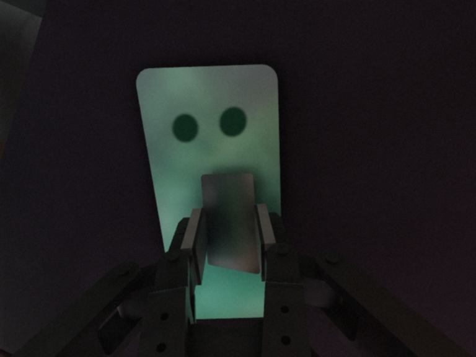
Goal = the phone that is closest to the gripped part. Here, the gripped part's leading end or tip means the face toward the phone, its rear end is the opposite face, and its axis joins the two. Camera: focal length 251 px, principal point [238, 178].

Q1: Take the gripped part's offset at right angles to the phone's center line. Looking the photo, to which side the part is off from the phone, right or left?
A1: Right

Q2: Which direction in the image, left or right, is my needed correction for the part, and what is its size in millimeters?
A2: Left, 10 mm

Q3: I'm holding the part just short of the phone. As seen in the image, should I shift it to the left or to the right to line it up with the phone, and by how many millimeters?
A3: To the left, 10 mm

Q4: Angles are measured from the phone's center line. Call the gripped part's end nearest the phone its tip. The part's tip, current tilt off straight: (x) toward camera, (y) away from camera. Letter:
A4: y
